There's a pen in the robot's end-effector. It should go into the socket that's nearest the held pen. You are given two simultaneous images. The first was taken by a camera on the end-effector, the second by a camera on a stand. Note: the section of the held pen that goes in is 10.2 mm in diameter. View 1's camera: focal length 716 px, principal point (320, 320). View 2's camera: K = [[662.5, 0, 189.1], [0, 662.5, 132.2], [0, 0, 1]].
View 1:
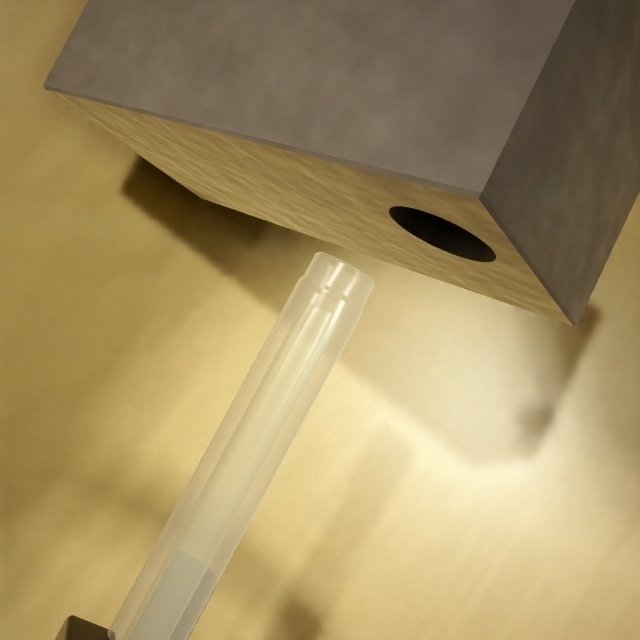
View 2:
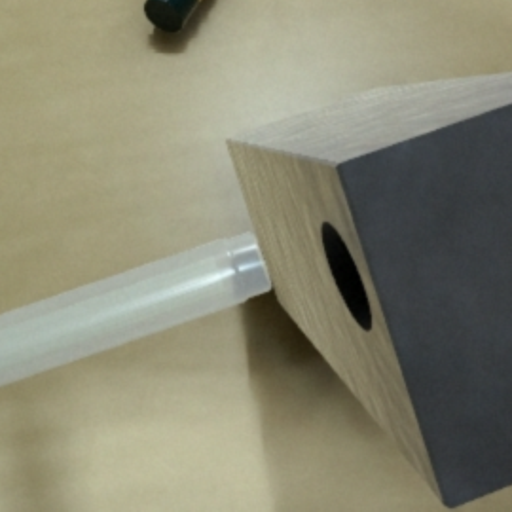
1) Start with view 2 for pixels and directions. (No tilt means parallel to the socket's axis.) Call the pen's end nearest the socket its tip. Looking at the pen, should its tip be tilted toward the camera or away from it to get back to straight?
away
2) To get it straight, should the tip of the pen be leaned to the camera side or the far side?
Lean it 2° to the far side.
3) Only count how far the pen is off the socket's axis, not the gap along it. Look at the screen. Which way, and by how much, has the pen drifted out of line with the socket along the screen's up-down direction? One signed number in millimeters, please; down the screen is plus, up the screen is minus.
-6 mm
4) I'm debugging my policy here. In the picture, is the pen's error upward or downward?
Upward
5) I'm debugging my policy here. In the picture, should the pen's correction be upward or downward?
Downward
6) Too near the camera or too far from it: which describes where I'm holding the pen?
Too far from it.
